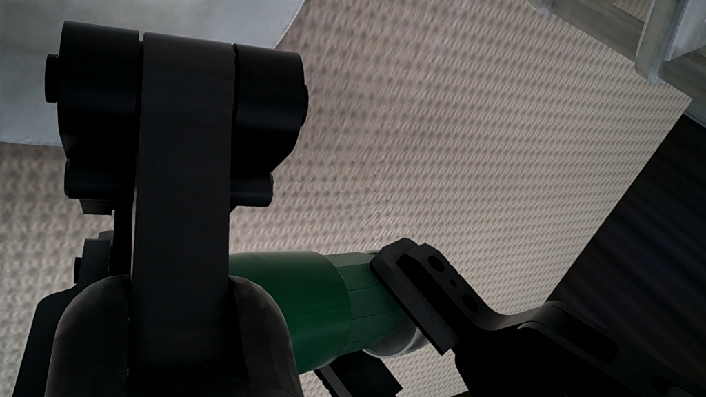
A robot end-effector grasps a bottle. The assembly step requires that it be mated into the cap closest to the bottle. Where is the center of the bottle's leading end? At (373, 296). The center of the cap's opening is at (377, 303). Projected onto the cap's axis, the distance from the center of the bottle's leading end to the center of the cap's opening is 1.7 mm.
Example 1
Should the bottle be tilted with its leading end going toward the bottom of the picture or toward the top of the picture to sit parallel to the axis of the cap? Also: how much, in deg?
0°

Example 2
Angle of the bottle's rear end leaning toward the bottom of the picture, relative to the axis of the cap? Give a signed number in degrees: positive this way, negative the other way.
0

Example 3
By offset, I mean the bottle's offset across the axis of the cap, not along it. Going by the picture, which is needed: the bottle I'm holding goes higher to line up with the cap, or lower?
lower

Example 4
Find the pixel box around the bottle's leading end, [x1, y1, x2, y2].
[342, 254, 406, 338]

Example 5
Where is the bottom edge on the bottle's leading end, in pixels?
(381, 339)

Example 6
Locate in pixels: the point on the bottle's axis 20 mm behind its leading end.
(333, 303)

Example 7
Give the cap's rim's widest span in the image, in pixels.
98

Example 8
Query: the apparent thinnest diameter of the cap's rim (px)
72

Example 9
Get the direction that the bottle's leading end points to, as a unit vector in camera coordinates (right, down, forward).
[0.67, 0.00, 0.74]

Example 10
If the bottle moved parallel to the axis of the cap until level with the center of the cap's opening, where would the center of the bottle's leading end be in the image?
(376, 296)

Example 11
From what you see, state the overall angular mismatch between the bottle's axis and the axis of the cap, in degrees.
0
